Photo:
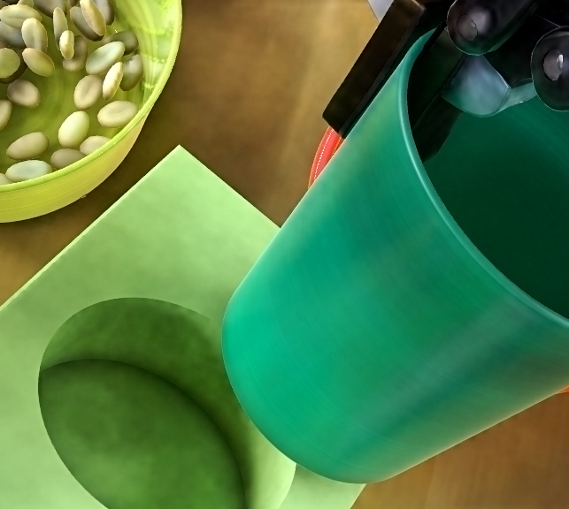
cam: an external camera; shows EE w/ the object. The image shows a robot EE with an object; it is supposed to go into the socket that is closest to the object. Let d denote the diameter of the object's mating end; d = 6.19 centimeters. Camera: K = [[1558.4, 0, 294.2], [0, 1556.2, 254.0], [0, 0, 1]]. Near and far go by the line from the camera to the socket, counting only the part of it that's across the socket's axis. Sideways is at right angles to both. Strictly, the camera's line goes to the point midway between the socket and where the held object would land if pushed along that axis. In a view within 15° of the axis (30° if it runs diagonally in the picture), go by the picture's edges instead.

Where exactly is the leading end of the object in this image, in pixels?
x=322, y=376
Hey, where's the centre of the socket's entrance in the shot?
x=172, y=413
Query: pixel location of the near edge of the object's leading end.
x=266, y=445
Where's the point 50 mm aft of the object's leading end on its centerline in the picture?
x=455, y=262
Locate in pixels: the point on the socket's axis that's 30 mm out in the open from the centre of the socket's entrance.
x=232, y=338
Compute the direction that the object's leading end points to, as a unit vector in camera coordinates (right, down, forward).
[-0.54, 0.53, 0.66]
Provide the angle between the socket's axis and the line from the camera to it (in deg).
42 deg
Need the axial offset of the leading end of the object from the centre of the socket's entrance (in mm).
11.9 mm
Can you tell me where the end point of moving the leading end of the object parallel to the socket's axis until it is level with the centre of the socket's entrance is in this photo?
x=298, y=403
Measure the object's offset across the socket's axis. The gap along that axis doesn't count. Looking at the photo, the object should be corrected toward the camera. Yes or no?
Yes
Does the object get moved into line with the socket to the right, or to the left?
left
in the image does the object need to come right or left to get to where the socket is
left
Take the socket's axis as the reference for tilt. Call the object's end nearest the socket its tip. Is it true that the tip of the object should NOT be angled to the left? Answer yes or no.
yes
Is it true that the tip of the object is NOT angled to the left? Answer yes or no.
no
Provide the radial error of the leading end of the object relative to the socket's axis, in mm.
34.5 mm
